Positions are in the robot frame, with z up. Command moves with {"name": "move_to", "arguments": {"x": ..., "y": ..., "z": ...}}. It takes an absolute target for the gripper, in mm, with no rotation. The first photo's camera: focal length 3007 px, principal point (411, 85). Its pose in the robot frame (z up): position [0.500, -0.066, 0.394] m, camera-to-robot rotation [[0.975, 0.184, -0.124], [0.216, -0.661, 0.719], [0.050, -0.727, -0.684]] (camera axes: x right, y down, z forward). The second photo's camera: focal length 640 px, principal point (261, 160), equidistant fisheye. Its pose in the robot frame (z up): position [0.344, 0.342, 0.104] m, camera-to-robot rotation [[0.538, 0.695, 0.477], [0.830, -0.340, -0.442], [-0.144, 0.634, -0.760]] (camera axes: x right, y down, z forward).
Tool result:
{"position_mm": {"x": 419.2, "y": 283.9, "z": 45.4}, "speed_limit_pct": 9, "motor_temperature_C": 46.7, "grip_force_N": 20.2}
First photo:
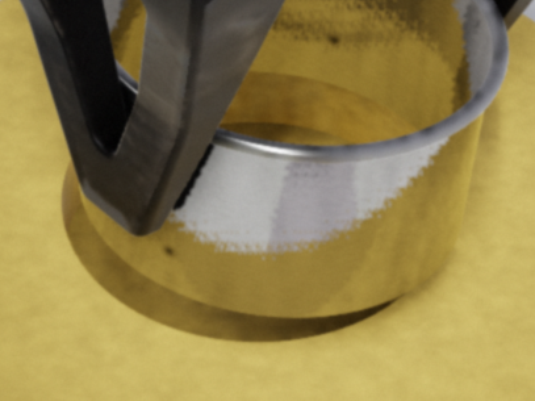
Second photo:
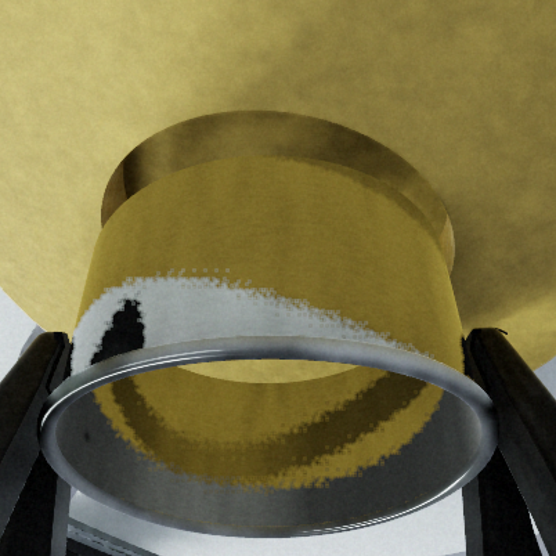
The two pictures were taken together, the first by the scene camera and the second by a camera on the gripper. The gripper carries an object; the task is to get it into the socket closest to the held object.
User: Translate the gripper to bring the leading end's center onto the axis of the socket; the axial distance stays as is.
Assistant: {"name": "move_to", "arguments": {"x": 416.0, "y": 286.2, "z": 45.4}}
